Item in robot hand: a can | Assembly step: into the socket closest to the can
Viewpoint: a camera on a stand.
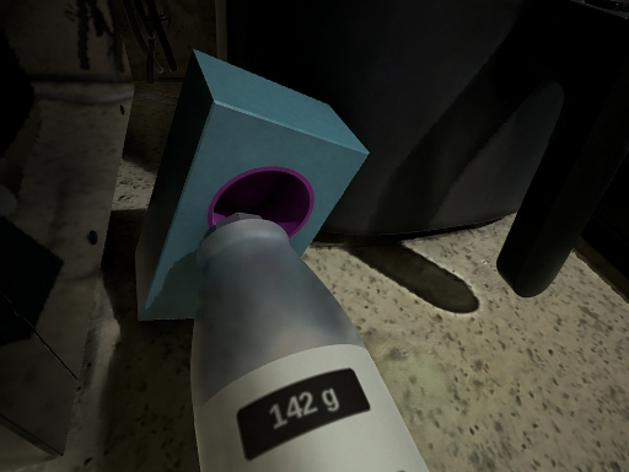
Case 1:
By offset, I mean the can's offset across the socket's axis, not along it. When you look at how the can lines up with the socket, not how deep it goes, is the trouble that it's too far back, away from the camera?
Yes

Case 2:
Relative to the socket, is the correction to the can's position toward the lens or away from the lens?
Toward the lens

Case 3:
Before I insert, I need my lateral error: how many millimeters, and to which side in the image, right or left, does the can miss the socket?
12.7 mm, left

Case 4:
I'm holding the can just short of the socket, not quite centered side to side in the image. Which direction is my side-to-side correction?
Rightward.

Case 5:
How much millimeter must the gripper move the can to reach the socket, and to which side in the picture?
12.7 mm to the right
